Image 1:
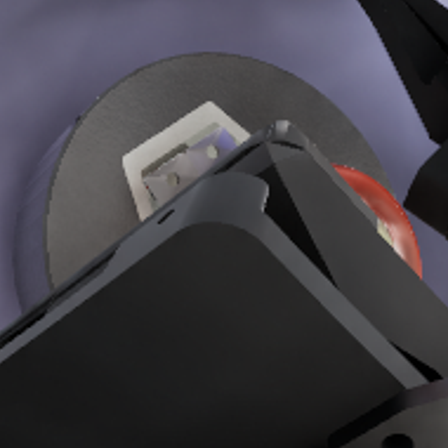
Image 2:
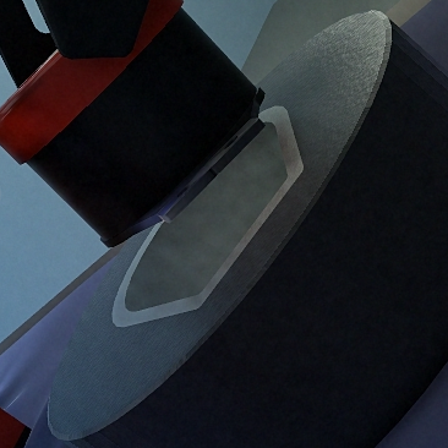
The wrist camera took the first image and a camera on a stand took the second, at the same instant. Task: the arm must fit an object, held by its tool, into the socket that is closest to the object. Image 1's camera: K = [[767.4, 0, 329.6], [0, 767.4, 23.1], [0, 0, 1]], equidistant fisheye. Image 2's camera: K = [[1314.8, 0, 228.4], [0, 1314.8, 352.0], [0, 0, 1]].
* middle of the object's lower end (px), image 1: x=247, y=252
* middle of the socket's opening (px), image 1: x=247, y=244
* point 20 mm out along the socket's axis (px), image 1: x=282, y=232
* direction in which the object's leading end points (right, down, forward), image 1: [-0.50, 0.29, 0.82]
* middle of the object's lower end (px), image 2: x=189, y=169
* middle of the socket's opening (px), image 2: x=205, y=219
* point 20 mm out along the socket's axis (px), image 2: x=137, y=165
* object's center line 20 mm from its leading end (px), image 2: x=127, y=105
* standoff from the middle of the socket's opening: 9.8 mm
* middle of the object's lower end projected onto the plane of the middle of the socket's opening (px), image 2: x=223, y=196
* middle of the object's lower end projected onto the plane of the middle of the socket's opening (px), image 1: x=231, y=257
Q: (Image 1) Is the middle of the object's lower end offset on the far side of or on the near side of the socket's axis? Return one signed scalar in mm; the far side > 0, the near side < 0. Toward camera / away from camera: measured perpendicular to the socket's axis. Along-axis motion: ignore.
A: -6.2
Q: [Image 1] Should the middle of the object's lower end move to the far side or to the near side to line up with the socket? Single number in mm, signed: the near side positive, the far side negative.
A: -6.2
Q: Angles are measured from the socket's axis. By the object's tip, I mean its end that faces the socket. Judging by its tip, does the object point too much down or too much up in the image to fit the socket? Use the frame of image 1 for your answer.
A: up
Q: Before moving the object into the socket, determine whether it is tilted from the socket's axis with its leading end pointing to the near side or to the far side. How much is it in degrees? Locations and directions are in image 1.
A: 6° to the far side
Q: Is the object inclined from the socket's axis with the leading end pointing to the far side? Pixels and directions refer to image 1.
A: yes
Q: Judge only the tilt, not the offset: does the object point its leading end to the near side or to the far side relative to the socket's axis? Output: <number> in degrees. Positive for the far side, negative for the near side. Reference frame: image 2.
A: -3
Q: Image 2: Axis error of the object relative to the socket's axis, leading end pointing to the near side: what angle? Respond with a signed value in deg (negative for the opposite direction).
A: 3
